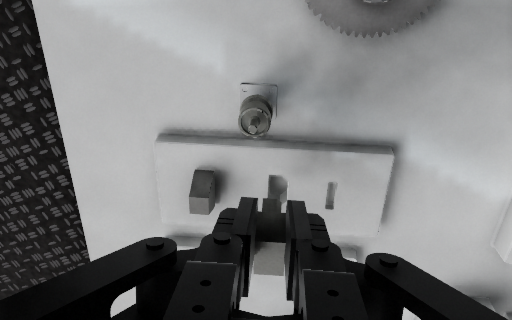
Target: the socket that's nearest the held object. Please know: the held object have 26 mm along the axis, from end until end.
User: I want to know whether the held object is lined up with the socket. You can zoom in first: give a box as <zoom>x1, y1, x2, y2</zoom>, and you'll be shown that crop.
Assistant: <zoom>180, 140, 340, 300</zoom>
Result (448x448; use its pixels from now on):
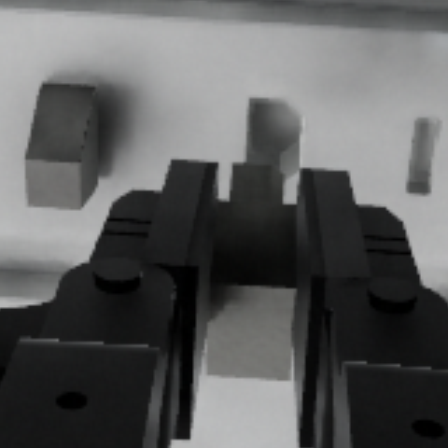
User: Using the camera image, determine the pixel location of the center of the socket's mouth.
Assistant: (274, 143)
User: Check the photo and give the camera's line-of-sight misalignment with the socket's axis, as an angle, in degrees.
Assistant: 32.7
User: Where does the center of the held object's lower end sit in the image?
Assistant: (257, 201)
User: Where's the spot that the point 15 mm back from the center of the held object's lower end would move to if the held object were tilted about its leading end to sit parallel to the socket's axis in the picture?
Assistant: (253, 261)
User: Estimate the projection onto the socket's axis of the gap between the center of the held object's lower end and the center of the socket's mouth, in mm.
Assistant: 25
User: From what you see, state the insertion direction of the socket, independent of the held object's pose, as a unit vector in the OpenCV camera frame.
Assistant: [0.07, -0.47, 0.88]
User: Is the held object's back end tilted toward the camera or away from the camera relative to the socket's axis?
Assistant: away
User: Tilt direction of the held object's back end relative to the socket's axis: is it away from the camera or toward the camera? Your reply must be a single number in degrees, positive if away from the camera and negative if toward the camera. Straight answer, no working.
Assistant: 10.5
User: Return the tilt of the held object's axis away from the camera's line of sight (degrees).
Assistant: 46.3
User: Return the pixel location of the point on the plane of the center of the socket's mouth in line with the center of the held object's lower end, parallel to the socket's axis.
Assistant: (262, 118)
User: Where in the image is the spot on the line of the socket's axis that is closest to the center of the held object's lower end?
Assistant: (270, 229)
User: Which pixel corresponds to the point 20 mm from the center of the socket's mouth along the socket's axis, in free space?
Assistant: (271, 209)
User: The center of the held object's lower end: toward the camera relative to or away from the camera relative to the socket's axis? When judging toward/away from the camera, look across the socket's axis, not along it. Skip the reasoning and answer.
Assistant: toward
